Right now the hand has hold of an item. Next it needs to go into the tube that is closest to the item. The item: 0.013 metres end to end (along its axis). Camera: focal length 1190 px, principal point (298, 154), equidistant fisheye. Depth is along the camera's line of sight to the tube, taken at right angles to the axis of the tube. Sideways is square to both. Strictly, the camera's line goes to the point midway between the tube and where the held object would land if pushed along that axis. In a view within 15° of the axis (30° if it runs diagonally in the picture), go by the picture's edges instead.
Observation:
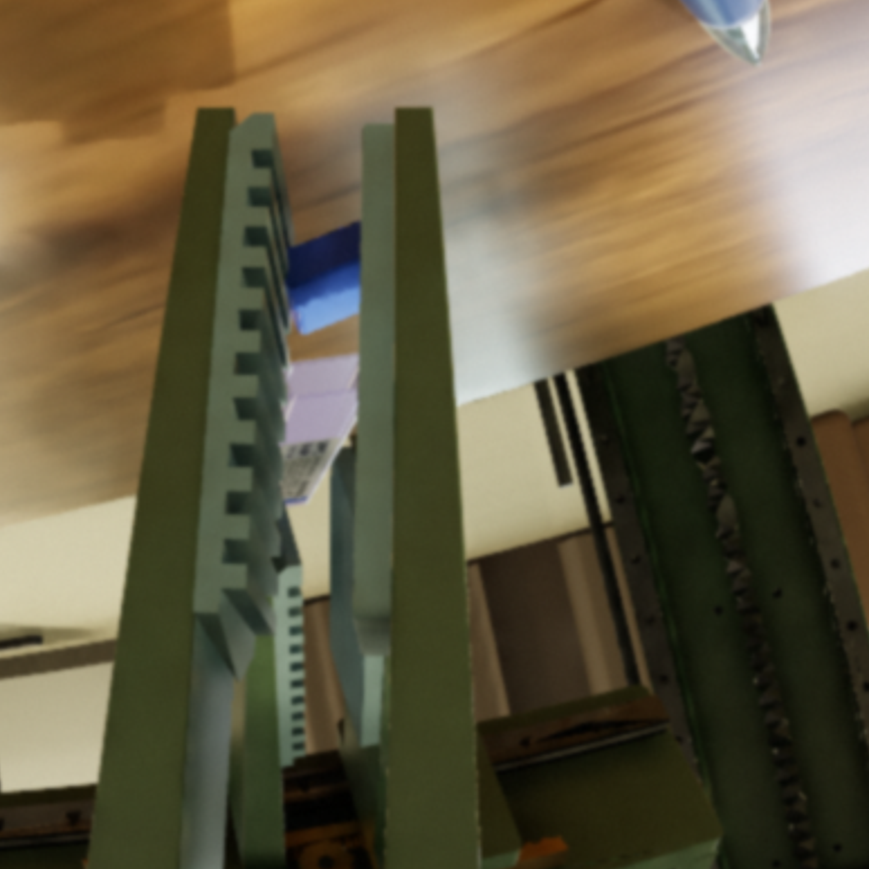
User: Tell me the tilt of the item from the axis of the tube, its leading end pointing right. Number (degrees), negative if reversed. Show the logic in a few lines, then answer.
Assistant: Leading end at (332, 310)
10 mm back along its center line: (327, 265)
If it were straight, that would be at (345, 276)
The difference has a component of 20.1 px left
At about 9.43 px/mm, that's 20.1 / 9.43 = 2.1 mm
Its rear end leans asin(2.1 / 10) = 12° that way, so its leading end points right
=> 12

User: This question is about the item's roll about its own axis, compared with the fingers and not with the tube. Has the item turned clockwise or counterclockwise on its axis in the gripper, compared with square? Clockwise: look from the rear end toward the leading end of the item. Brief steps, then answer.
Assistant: Across its leading end, its midline runs from (295, 325) to (370, 294)
Square in the fingers, that would run from (292, 309) to (374, 310)
So it's rolled about 25° counterclockwise
=> counterclockwise

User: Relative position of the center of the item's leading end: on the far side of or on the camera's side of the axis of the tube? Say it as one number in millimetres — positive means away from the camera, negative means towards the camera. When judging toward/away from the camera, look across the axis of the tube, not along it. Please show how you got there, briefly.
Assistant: Leading end at (332, 310), tube at (329, 376)
Gap along the axis ≈ 6.7 mm
Pushed straight in, it lands at (325, 329)
Its miss has a component of 41.6 px away from the camera
Scale that way ≈ 7.97 px/mm
Offset = 41.6 / 7.97 = 5.2 mm
=> 5.2

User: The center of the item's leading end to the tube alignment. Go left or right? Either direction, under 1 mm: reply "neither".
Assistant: right

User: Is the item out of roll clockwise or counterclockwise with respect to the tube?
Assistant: counterclockwise

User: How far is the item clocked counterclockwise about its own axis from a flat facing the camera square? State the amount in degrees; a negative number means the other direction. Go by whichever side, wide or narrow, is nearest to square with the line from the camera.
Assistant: 18

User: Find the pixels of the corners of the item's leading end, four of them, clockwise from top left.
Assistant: (289, 313), (364, 282), (376, 306), (301, 338)

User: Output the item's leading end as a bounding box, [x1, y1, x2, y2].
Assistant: [289, 282, 376, 338]

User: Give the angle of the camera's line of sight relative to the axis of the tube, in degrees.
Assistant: 19

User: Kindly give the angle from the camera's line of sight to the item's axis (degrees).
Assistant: 29

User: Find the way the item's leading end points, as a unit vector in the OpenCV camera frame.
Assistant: [0.08, 0.58, 0.81]
